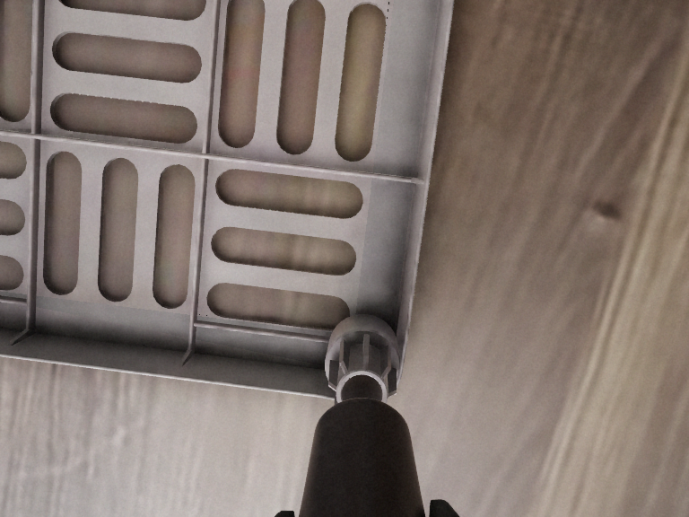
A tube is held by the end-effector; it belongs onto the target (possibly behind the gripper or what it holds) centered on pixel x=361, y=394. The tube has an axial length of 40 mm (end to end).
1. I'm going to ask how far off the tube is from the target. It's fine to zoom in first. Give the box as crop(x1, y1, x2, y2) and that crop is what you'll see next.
crop(260, 257, 520, 517)
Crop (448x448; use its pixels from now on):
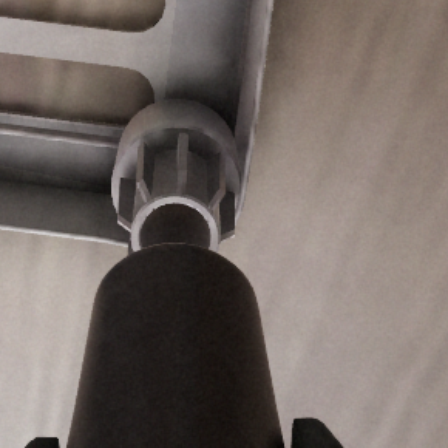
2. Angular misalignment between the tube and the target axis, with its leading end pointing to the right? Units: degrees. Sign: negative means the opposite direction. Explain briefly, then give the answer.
Leading end at (175, 306)
20 mm back along its center line: (175, 420)
If it were straight, that would be at (174, 387)
The difference has a component of 1.7 px to the right
At about 8.56 px/mm, that's 1.7 / 8.56 = 0.2 mm
Its tail end leans asin(0.2 / 20) = 1° that way, so its leading end points to the left
=> -1
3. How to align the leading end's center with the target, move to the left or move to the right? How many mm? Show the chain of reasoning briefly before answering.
Leading end at (175, 306), target at (174, 237)
Gap along the axis ≈ 18.8 mm
Pushed straight on, it lands at (176, 250)
Its miss has a component of 1.9 px to the right
Scale that way ≈ 6.31 px/mm
Offset = 1.9 / 6.31 = 0.3 mm
=> 0.3 mm left
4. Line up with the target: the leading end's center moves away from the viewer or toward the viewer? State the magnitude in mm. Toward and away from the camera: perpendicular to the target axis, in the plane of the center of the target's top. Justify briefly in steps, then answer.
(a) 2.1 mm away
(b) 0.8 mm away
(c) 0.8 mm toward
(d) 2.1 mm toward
Leading end at (175, 306), target at (174, 237)
Gap along the axis ≈ 18.8 mm
Pushed straight on, it lands at (176, 250)
Its miss has a component of 12.8 px away from the viewer
Scale that way ≈ 6.0 px/mm
Offset = 12.8 / 6.0 = 2.1 mm
=> d
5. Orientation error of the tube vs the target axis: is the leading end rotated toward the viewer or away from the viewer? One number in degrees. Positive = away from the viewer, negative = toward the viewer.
-13
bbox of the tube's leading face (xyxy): [94, 238, 257, 370]
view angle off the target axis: 23°
